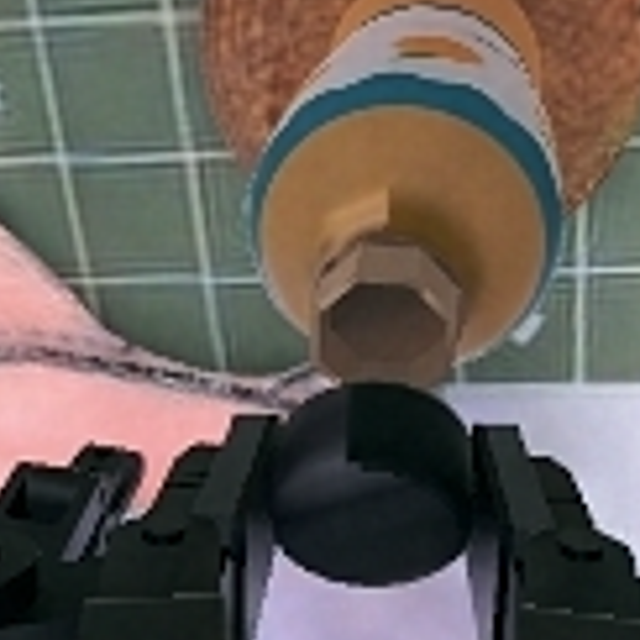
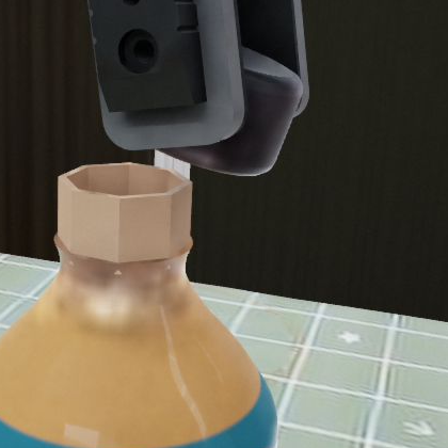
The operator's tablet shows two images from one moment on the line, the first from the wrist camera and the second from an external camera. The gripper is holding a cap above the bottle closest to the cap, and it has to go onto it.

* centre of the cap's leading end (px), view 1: x=374, y=440
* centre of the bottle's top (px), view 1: x=381, y=342
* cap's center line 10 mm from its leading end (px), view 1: x=373, y=492
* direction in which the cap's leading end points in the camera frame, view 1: [0.00, -0.65, 0.76]
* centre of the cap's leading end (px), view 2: x=191, y=143
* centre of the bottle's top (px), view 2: x=125, y=178
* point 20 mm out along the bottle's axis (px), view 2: x=128, y=71
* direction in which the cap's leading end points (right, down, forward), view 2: [-0.32, 0.91, 0.28]
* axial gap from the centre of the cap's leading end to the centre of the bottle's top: 8.4 mm
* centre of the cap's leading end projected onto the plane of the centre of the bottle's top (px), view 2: x=188, y=189
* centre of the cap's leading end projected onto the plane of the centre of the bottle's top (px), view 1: x=379, y=411
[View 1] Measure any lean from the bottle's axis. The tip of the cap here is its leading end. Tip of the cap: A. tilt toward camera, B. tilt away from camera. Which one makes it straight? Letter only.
B
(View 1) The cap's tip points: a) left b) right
a
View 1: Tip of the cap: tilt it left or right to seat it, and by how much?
Right by 7°
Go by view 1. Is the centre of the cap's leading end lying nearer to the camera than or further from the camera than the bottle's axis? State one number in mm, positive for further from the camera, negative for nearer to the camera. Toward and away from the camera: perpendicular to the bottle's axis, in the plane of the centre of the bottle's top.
12.6
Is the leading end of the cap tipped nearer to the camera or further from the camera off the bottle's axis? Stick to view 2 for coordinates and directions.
further
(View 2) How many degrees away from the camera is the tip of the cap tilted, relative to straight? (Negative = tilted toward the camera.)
2°
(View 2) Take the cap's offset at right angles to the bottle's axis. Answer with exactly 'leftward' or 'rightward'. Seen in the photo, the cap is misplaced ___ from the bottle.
rightward
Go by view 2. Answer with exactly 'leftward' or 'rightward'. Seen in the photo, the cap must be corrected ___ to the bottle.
leftward
